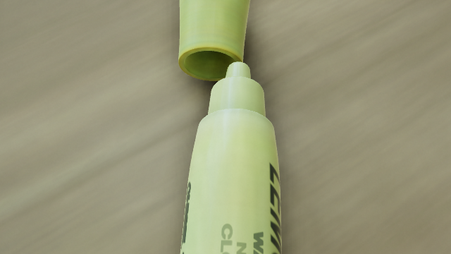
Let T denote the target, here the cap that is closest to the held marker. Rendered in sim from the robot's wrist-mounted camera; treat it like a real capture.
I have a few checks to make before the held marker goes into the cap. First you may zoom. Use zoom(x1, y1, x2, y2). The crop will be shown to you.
zoom(190, 50, 370, 230)
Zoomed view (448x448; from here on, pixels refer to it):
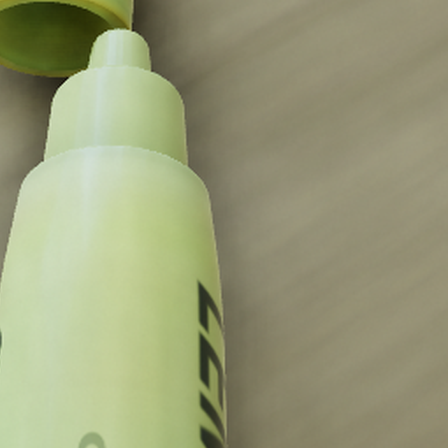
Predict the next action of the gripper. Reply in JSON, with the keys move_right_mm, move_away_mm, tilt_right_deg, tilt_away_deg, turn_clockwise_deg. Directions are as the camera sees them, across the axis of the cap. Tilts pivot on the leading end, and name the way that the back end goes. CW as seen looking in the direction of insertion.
{"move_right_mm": -6.7, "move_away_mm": 4.1, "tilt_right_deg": 1, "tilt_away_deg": 11, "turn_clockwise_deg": 0}
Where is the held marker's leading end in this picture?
[121, 32]
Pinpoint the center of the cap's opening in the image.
[50, 38]
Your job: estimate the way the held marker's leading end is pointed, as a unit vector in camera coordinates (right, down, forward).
[0.05, -0.82, 0.57]
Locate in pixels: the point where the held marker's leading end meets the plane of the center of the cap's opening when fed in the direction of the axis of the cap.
[121, 19]
